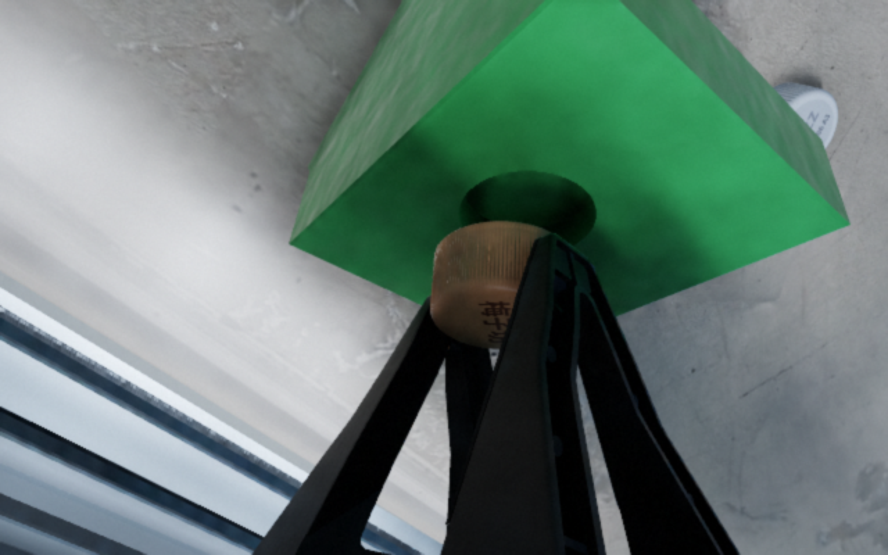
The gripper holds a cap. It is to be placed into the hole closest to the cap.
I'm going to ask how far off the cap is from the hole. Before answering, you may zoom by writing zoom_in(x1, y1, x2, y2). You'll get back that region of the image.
zoom_in(290, 50, 660, 420)
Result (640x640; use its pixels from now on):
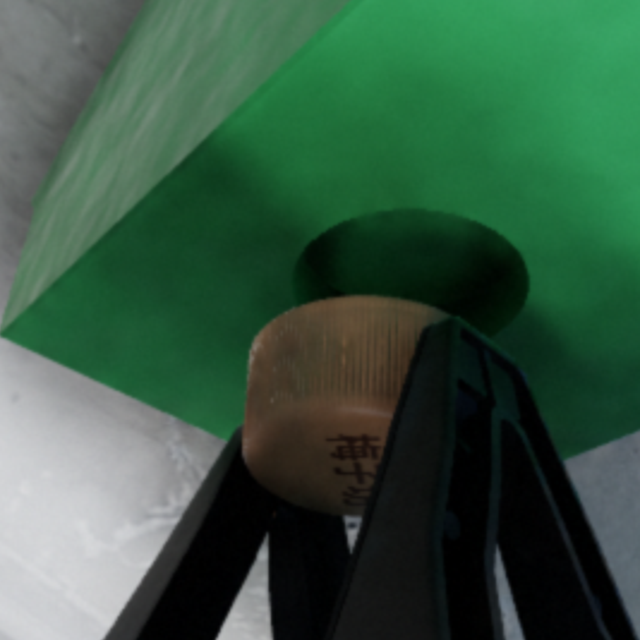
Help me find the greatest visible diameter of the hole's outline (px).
236
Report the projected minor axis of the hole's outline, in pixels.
147
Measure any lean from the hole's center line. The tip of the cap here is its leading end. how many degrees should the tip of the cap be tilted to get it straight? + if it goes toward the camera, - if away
-2°
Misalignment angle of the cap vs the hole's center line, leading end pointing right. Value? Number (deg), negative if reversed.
-1
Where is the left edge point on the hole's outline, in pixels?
[292, 286]
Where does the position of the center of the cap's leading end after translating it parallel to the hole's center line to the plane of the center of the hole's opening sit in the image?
[372, 271]
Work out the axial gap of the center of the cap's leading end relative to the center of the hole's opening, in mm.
15.3
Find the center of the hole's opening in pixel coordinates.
[408, 289]
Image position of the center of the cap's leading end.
[367, 364]
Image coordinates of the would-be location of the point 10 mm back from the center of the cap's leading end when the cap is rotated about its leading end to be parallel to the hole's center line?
[363, 432]
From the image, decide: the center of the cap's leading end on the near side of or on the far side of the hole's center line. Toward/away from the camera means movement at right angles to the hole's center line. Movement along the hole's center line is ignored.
near side
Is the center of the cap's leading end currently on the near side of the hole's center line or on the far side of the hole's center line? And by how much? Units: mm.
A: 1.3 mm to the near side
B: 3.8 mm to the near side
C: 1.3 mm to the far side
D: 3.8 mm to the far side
B
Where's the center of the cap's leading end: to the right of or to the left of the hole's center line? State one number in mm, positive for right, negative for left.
-5.0
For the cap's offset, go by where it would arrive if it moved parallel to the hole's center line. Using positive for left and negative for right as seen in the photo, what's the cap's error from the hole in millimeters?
+5.0 mm
